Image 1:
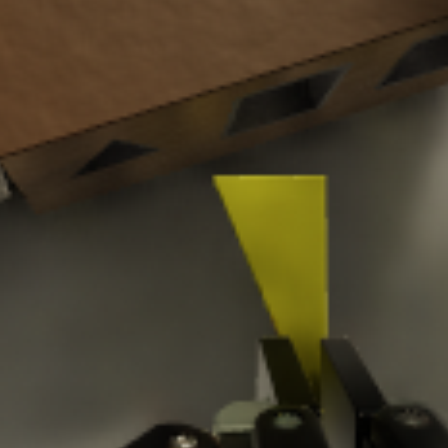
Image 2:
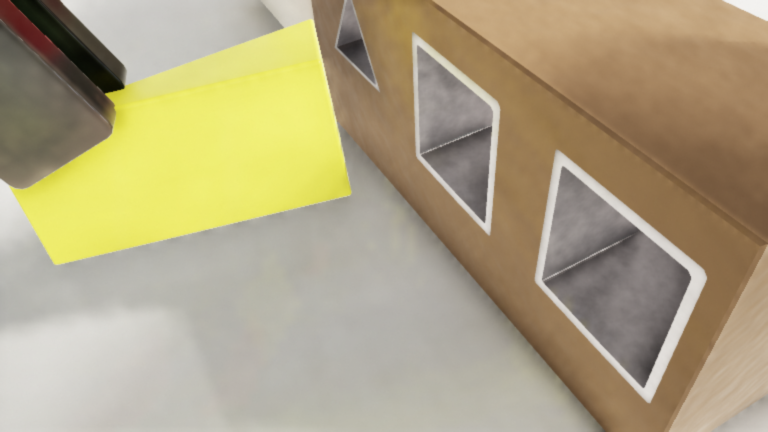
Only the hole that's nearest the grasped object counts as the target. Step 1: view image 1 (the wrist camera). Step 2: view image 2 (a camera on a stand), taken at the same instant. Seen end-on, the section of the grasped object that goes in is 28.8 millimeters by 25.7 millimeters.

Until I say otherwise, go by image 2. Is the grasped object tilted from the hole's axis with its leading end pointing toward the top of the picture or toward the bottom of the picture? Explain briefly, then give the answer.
Leading end at [332, 105]
50 mm back along its center line: [85, 158]
If it were straight, that would be at [78, 196]
The difference has a component of 39.8 px toward the top of the picture
At about 5.44 px/mm, that's 39.8 / 5.44 = 7.3 mm
Its back end leans asin(7.3 / 50) = 8° that way, so its leading end points toward the bottom of the picture
Answer: down
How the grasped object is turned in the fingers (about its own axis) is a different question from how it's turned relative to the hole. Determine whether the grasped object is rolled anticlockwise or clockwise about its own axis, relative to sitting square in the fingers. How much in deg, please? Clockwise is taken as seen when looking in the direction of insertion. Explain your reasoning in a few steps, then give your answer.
Across its leading end, its midline runs from [316, 36] to [346, 165]
Square in the fingers, that would run from [317, 40] to [345, 160]
So it's rolled about 8° anticlockwise
Answer: anticlockwise, 8°
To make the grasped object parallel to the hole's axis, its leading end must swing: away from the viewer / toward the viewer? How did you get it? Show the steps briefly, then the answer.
If it were straight, the grasped object would be seen about 73° from end-on
It's seen about 91° from end-on
Its back end leans 91 - 73 = 18° away from the viewer, so its leading end points toward the viewer
Answer: away
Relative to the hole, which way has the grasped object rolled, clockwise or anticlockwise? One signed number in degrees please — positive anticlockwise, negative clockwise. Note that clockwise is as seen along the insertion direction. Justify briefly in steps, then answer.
Across its leading end, its midline runs from [316, 36] to [346, 165]
Matched to the hole, that would run from [317, 43] to [344, 158]
So it's rolled about 12° anticlockwise
Answer: 12
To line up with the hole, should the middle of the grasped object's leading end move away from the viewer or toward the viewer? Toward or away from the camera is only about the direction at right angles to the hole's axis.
toward
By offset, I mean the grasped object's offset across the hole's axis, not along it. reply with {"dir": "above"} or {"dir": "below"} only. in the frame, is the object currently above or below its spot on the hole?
{"dir": "above"}
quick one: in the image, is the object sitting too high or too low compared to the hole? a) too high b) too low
a
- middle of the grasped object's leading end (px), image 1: [270, 185]
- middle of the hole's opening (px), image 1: [282, 103]
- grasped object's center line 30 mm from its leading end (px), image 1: [269, 309]
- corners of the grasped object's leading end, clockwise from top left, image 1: [213, 176], [325, 174], [320, 193], [223, 195]
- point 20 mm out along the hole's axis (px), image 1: [307, 176]
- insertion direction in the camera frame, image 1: [-0.32, -0.95, 0.05]
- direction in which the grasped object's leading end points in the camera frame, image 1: [0.00, -1.00, 0.00]
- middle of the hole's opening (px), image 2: [451, 135]
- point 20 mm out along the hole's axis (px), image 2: [366, 169]
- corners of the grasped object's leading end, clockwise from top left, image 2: [312, 17], [340, 139], [352, 196], [320, 58]
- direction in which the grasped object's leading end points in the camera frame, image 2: [0.98, -0.22, 0.03]
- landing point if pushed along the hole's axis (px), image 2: [420, 73]
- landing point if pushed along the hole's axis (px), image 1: [243, 106]
